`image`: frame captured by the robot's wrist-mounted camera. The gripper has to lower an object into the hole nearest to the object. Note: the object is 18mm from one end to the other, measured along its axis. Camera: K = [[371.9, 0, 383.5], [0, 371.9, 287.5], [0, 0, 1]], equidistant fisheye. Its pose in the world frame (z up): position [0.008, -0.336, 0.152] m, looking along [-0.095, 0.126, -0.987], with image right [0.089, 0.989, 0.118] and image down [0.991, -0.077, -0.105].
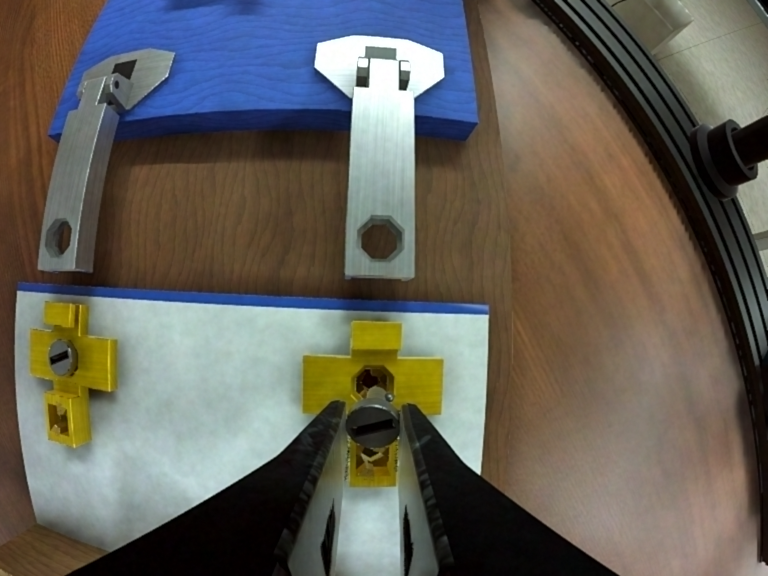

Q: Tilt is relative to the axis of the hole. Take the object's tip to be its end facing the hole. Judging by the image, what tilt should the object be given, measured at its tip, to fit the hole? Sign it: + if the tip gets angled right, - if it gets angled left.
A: -9°
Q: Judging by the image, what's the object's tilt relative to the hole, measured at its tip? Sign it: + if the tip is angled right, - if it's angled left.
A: 9°
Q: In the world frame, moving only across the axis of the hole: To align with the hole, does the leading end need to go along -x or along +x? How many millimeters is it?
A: +x, 0.1 mm
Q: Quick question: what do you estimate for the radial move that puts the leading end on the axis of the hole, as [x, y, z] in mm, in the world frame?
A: [0.1, -0.1, 0.0]
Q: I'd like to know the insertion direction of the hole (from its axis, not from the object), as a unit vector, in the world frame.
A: [0.00, 0.00, -1.00]
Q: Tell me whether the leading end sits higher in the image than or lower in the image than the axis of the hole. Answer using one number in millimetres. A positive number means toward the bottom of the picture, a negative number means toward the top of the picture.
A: -0.1
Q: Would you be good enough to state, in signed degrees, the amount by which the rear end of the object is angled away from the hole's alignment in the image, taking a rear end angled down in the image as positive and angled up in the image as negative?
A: +21°
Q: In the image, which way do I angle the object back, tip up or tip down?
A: Tip down
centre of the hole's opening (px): (373, 387)
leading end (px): (377, 393)
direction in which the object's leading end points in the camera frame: [0.05, -0.25, 0.97]
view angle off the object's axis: 31 degrees
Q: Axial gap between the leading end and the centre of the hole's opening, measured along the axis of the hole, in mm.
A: Unclear from nearly end-on: roughly 10 to 23 mm. A look from the side would settle it.
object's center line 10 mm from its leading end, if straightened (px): (381, 399)
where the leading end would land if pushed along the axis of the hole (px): (373, 386)
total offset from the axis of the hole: 0.1 mm
